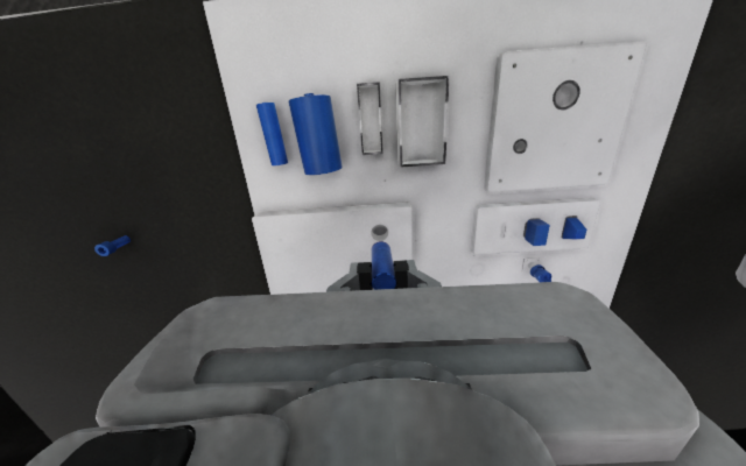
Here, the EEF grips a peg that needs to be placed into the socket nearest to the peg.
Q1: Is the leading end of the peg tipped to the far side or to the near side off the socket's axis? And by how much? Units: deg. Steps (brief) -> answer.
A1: If it were straight, the peg would be seen about 26° from end-on
It's seen about 26° from end-on
Its tail end leans 26 - 26 = 0°
So: 0°
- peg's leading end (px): [380, 249]
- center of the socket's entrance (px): [379, 232]
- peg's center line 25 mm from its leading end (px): [382, 264]
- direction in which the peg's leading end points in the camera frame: [-0.01, -0.37, 0.93]
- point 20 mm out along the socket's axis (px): [380, 241]
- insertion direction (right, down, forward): [-0.01, -0.38, 0.92]
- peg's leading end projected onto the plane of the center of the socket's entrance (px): [379, 231]
